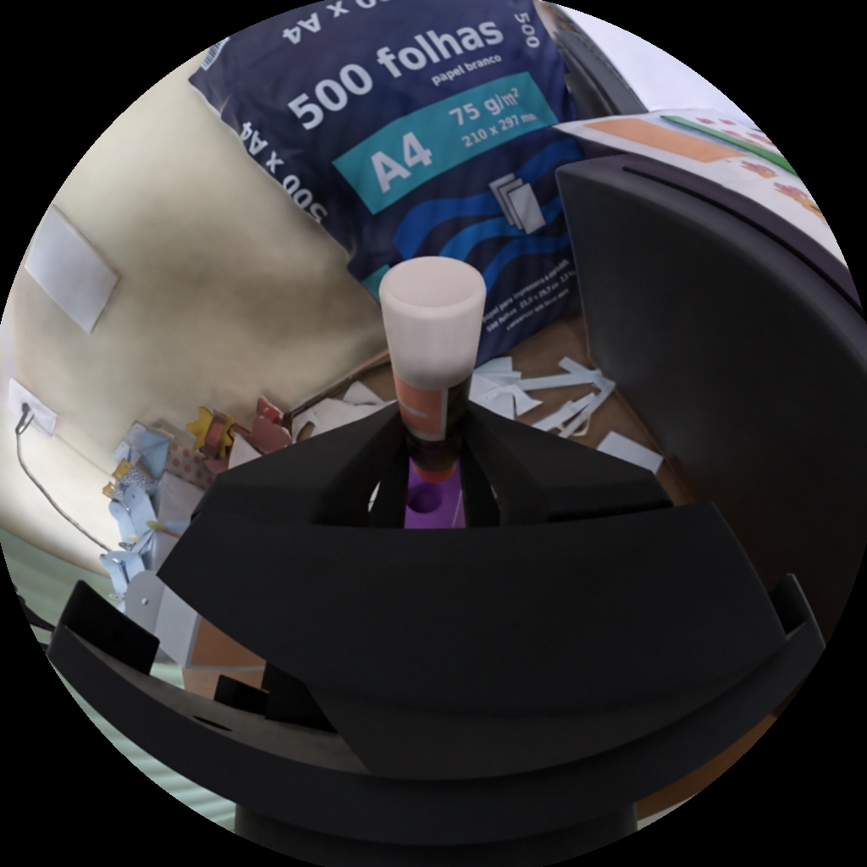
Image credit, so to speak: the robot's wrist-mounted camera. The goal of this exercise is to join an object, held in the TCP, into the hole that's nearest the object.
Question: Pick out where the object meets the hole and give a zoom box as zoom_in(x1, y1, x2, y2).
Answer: zoom_in(280, 290, 520, 530)
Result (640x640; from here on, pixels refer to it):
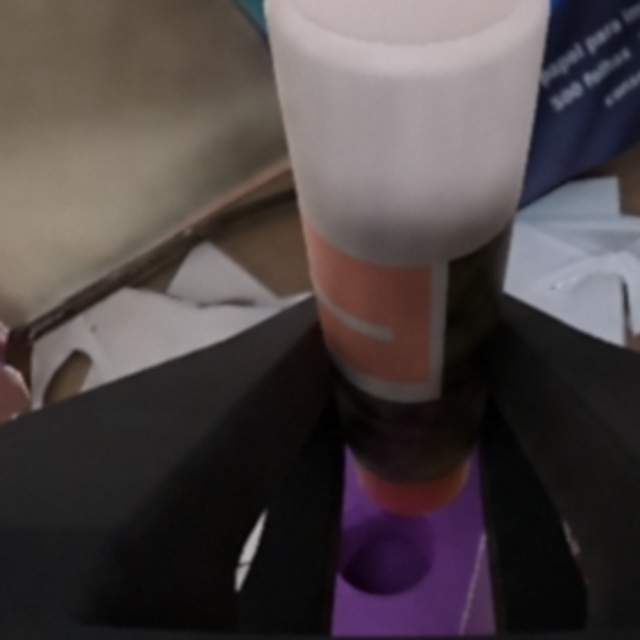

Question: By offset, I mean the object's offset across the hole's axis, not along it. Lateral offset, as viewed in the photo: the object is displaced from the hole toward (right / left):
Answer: Right

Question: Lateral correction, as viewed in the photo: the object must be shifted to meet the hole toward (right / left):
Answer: Left

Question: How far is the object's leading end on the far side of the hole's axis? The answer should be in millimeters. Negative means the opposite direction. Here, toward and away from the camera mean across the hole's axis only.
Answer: 2

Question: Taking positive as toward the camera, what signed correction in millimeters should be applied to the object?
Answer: +2 mm

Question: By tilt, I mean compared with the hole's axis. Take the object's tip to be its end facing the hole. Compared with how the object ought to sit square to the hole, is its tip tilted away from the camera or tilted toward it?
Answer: Away from the camera

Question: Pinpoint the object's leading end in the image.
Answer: (412, 463)

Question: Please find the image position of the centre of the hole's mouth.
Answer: (383, 545)

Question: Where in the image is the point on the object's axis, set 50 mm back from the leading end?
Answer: (409, 261)

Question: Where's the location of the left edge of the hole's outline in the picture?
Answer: (329, 549)

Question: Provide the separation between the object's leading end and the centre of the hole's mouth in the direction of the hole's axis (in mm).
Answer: 28 mm

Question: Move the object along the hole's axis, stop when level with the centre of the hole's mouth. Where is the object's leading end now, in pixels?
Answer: (414, 533)

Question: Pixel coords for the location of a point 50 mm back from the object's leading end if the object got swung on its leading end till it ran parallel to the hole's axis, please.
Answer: (404, 230)
